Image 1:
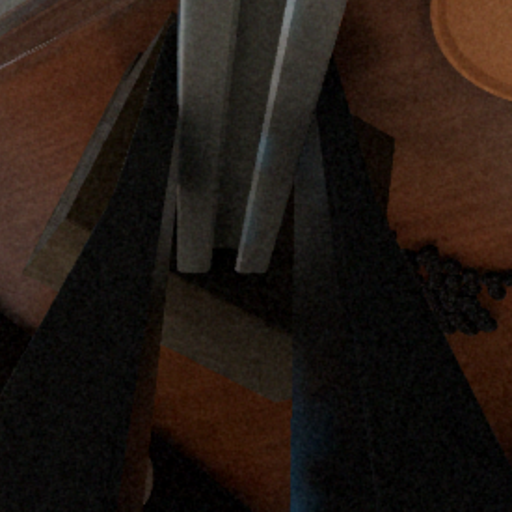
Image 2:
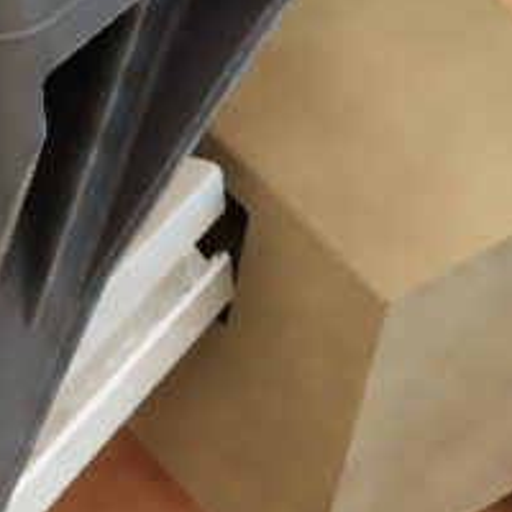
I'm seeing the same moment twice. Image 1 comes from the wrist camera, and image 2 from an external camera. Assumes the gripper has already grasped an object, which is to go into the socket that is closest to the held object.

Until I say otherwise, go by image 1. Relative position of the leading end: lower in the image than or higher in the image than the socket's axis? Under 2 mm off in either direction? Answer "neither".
lower

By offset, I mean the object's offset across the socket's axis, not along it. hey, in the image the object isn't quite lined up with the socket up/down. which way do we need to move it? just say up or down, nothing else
up

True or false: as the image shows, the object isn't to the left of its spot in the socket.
False

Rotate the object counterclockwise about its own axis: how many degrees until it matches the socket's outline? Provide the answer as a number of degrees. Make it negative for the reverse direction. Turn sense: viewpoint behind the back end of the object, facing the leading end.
-17

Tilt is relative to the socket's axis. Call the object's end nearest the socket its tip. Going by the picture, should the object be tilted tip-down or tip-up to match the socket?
tip-up

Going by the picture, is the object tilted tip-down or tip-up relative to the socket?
tip-down

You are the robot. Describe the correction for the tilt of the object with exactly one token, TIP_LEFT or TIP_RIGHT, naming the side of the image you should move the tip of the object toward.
TIP_LEFT

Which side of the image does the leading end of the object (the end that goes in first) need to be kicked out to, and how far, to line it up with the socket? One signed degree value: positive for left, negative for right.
21°
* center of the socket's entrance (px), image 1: [222, 215]
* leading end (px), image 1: [223, 224]
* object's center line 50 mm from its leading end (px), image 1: [237, 123]
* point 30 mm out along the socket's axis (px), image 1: [276, 173]
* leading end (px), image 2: [155, 215]
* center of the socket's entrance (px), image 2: [184, 218]
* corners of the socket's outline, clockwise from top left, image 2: [141, 105], [250, 213], [225, 329], [122, 222]
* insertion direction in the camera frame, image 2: [0.79, -0.39, 0.48]
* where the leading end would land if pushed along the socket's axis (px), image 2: [192, 197]
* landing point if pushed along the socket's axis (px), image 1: [214, 231]

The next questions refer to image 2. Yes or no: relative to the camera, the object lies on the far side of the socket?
No
